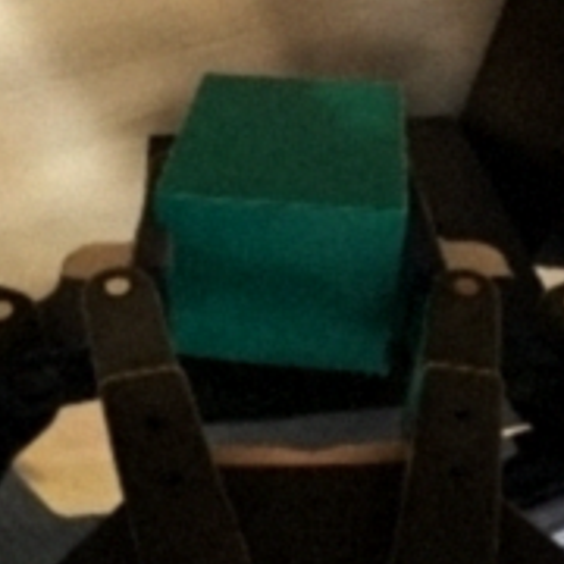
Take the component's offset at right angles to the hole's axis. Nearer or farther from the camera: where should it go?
farther

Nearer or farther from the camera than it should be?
nearer

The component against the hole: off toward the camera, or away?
toward the camera

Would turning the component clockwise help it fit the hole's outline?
No.

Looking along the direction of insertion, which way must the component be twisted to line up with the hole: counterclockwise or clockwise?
counterclockwise

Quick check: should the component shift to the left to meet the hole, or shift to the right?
It should shift to the right.

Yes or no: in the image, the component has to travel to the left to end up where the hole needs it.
No

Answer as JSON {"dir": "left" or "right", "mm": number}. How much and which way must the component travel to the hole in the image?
{"dir": "right", "mm": 20}

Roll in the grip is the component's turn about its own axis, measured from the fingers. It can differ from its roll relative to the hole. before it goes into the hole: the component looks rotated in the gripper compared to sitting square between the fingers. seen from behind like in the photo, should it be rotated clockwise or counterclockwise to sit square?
counterclockwise

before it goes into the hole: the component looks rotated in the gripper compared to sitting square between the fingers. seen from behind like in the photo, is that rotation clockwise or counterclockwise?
clockwise

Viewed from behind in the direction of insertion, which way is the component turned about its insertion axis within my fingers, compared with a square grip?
Clockwise
